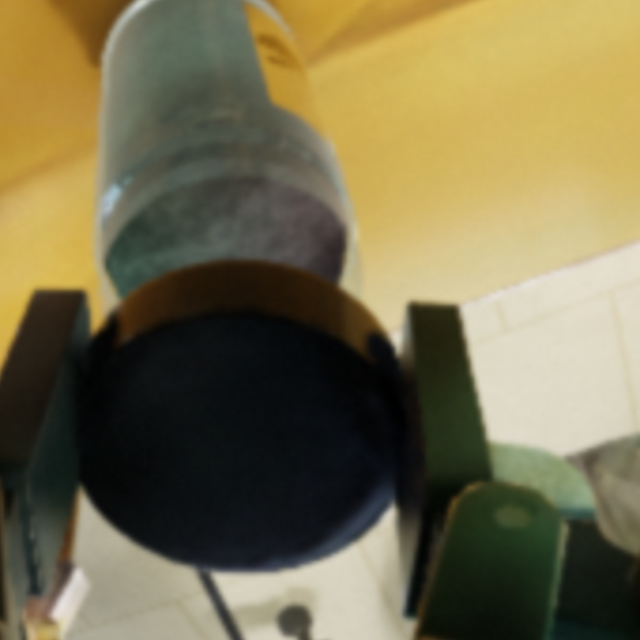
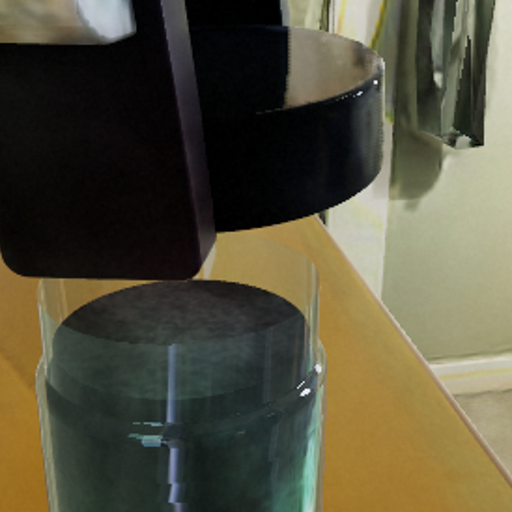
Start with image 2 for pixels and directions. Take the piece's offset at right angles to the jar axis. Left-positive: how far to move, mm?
5 mm

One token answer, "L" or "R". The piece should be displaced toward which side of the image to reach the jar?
L

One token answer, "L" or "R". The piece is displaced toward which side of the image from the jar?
R

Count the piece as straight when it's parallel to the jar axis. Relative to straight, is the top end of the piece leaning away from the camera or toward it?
It leans 6 degrees toward the camera.

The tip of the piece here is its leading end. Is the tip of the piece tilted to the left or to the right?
The tip is tilted to the right.

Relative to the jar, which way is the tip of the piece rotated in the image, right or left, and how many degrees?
Right, 4 degrees

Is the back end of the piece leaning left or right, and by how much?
Left, 4°

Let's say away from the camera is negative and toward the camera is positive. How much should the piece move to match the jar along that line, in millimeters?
-2 mm

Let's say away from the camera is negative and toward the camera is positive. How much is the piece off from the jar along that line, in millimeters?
+2 mm

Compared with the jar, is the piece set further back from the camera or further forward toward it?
Further forward
